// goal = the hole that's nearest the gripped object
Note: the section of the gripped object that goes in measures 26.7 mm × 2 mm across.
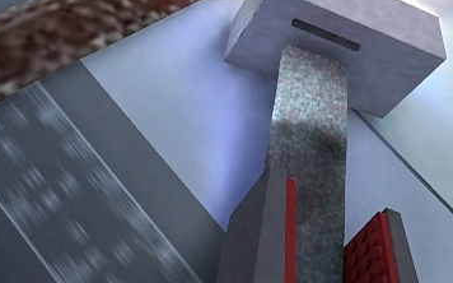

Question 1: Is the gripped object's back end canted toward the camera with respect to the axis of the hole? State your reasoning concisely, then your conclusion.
Leading end at (316, 54)
50 mm back along its center line: (303, 187)
If it were straight, that would be at (310, 183)
The difference has a component of 3.8 px away from the camera
At about 1.74 px/mm, that's 3.8 / 1.74 = 2.2 mm
Its back end leans asin(2.2 / 50) = 3° that way, so its leading end points toward the camera
So: no
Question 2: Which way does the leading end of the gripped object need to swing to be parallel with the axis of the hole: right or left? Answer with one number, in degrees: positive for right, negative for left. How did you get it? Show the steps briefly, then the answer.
Leading end at (316, 54)
50 mm back along its center line: (303, 187)
If it were straight, that would be at (310, 183)
The difference has a component of 6.5 px left
At about 3.41 px/mm, that's 6.5 / 3.41 = 1.9 mm
Its back end leans asin(1.9 / 50) = 2° that way, so its leading end points right
So: -2
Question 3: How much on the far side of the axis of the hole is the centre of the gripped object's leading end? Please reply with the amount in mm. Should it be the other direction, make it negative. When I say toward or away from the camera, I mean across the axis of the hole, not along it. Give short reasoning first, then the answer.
Leading end at (316, 54), hole at (326, 35)
Gap along the axis ≈ 4.5 mm
Pushed straight in, it lands at (316, 45)
Its miss has a component of 10.3 px away from the camera
Scale that way ≈ 1.87 px/mm
Offset = 10.3 / 1.87 = 5.5 mm
So: 5.5
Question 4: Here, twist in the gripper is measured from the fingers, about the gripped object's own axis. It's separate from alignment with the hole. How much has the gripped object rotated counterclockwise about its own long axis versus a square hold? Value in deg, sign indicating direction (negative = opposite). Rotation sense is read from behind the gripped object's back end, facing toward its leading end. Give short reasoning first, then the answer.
Across its leading end, its midline runs from (284, 43) to (347, 65)
Square in the fingers, that would run from (286, 41) to (345, 67)
So it's rolled about 6° counterclockwise
So: 6
